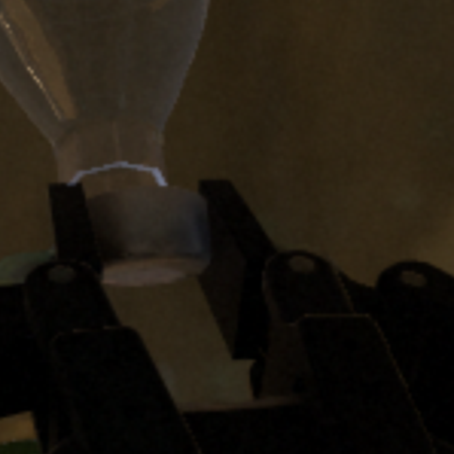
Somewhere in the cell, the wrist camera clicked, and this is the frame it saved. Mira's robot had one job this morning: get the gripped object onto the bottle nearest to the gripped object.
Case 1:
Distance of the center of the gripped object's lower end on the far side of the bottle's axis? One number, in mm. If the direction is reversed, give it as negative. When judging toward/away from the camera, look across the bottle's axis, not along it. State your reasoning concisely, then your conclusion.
Leading end at [141, 206], bottle at [114, 191]
Gap along the axis ≈ 3.6 mm
Pushed straight on, it lands at [139, 191]
Its miss has a component of 3.6 px farther from the camera
Scale that way ≈ 2.31 px/mm
Offset = 3.6 / 2.31 = 1.6 mm
Final answer: 1.6
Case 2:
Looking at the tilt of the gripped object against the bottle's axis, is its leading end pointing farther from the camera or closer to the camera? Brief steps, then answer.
Leading end at [141, 206]
10 mm back along its center line: [144, 252]
If it were straight, that would be at [146, 249]
The difference has a component of 3.5 px farther from the camera
At about 2.05 px/mm, that's 3.5 / 2.05 = 1.7 mm
Its tail end leans asin(1.7 / 10) = 10° that way, so its leading end points closer to the camera
Final answer: closer
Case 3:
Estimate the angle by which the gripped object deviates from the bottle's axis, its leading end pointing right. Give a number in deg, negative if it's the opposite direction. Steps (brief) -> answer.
Leading end at [141, 206]
10 mm back along its center line: [144, 252]
If it were straight, that would be at [146, 249]
The difference has a component of 2.6 px left
At about 4.87 px/mm, that's 2.6 / 4.87 = 0.5 mm
Its tail end leans asin(0.5 / 10) = 3° that way, so its leading end points right
Final answer: 3
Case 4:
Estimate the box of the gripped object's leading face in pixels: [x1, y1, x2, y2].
[74, 183, 207, 226]
